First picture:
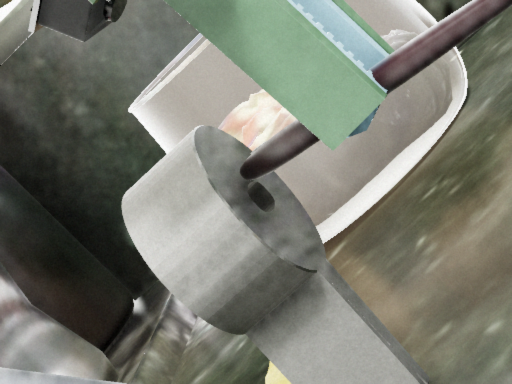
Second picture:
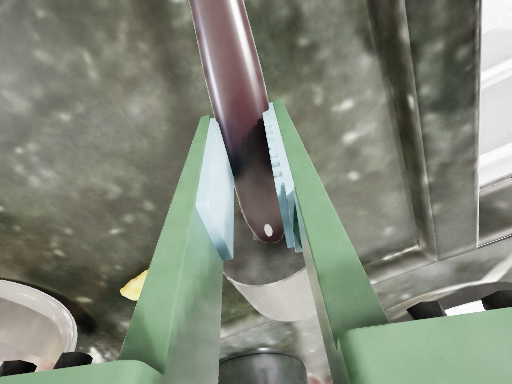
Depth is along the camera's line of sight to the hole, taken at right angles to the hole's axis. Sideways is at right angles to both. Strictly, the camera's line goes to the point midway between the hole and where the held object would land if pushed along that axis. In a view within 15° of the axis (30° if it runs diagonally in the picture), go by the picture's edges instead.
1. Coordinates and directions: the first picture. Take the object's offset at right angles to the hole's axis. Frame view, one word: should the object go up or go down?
down
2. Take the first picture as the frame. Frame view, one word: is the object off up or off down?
up
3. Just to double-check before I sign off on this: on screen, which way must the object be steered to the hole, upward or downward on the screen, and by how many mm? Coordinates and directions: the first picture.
Downward, 9 mm
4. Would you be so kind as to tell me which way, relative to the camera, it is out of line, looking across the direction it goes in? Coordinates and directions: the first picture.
Toward the camera
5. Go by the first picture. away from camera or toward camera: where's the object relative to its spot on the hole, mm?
toward camera, 2 mm
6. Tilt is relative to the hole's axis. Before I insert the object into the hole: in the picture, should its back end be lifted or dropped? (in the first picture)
Lifted
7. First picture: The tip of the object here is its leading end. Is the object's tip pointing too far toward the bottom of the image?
No
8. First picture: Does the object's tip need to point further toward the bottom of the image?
Yes
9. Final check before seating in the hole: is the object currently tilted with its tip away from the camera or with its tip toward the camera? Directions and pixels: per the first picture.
It is tilted with its tip 13° away from the camera.
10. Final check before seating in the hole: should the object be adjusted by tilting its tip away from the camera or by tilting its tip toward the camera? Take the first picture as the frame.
It should be adjusted by tilting its tip 13° toward the camera.
